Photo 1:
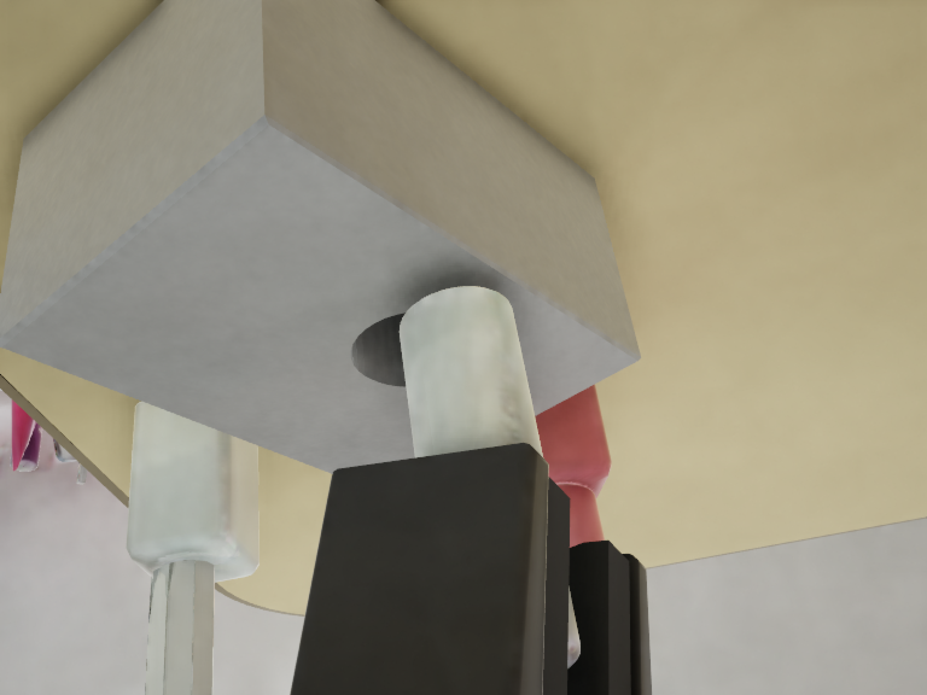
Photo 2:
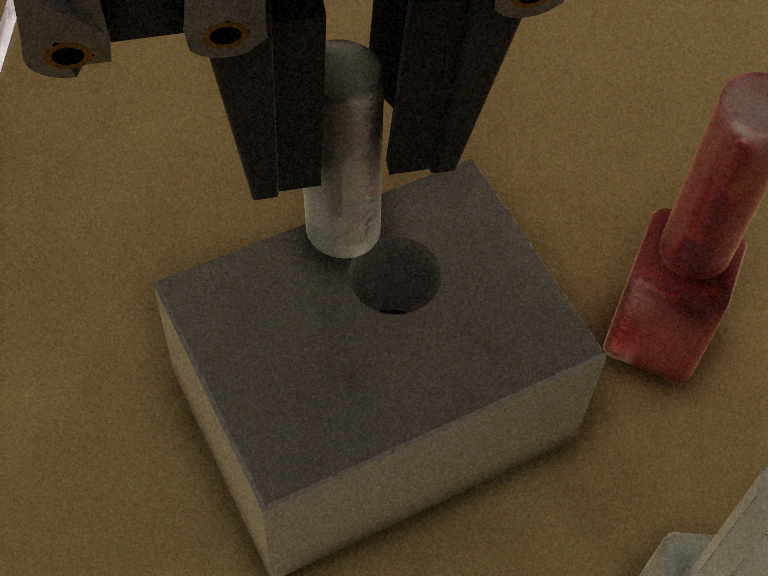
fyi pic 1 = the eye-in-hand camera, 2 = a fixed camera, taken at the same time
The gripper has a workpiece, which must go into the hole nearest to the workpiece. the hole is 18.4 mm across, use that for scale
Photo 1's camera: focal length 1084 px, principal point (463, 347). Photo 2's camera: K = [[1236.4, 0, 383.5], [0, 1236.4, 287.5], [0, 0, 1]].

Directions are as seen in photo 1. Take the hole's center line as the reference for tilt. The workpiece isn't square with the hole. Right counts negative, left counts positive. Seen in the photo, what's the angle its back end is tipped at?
-2°
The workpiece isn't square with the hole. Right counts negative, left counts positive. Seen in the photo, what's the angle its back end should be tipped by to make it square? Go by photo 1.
2°
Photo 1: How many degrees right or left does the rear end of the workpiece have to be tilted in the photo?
2° left.
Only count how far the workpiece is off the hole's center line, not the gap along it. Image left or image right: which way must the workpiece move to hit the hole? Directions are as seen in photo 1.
Image left
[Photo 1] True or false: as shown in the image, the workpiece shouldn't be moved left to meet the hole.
False
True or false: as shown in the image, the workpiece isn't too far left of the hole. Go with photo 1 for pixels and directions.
True
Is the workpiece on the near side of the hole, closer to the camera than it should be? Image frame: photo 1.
Yes
